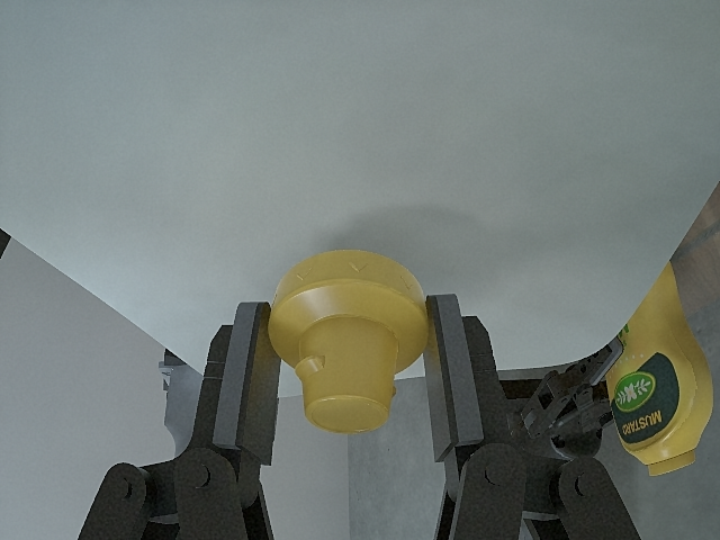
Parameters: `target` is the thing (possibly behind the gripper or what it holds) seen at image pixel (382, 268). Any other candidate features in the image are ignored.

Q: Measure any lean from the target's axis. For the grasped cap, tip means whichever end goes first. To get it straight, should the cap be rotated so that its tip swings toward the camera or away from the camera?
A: Toward the camera
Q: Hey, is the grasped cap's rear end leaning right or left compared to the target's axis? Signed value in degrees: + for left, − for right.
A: +0.4
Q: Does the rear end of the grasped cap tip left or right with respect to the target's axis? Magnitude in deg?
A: left, 0.4 degrees
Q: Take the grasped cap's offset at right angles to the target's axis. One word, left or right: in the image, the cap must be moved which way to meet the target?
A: right
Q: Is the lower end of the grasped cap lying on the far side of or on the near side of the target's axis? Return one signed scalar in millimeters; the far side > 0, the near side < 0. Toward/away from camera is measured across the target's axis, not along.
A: +1.9
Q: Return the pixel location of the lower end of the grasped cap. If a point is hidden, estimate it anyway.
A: (349, 309)
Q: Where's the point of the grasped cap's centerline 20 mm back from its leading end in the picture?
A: (347, 371)
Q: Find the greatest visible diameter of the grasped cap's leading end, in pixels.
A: 150 px
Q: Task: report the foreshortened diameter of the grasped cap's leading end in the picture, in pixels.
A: 105 px
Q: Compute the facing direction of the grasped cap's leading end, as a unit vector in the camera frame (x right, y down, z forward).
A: [0.00, -0.64, 0.77]
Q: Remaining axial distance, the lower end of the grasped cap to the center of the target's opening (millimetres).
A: 11.7 mm
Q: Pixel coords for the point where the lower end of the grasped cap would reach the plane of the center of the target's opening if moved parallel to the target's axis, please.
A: (349, 273)
